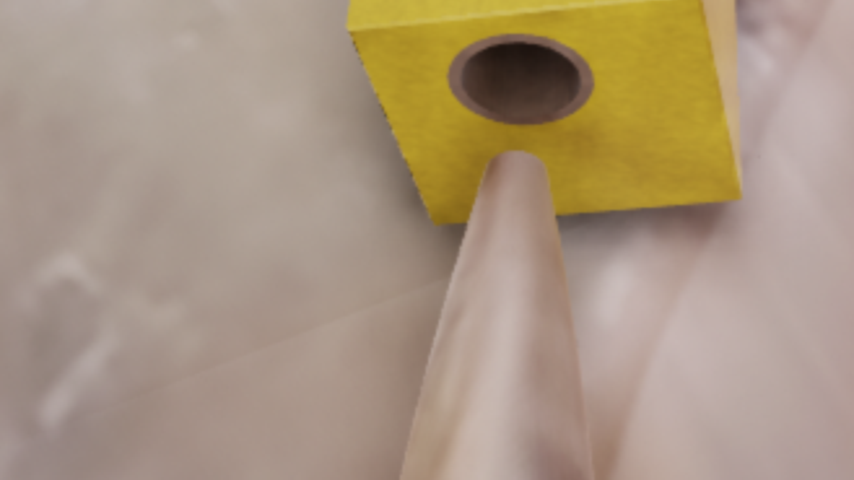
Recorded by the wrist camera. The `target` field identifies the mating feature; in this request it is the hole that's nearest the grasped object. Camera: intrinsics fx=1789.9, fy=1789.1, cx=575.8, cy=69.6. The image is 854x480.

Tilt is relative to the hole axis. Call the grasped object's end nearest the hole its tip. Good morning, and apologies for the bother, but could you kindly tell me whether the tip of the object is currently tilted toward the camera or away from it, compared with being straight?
Away
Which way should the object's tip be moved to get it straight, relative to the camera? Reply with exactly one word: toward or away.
toward
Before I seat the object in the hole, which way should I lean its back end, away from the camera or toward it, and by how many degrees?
Away from the camera, by 9 degrees.
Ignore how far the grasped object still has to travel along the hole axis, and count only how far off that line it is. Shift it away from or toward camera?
Toward
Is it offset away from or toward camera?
Away
